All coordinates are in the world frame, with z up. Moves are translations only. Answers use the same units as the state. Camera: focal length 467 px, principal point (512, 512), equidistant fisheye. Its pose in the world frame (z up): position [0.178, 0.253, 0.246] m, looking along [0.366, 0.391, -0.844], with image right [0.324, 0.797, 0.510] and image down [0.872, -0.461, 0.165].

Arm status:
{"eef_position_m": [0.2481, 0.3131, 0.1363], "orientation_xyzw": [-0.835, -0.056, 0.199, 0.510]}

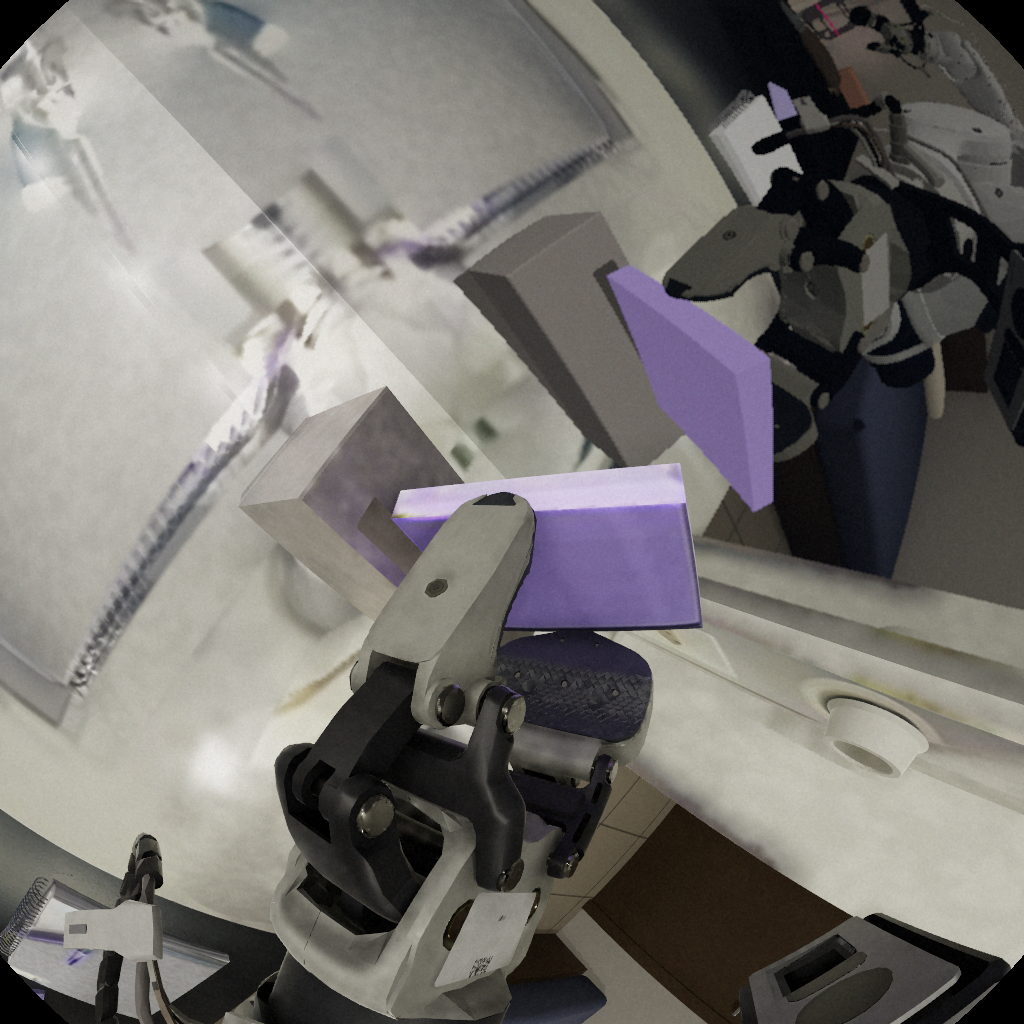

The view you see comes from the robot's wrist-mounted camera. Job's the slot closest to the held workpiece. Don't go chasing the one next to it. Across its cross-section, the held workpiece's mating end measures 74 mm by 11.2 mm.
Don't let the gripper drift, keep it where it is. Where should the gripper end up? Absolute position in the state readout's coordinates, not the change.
[0.2481, 0.3131, 0.1363]
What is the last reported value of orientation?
[-0.835, -0.056, 0.199, 0.510]
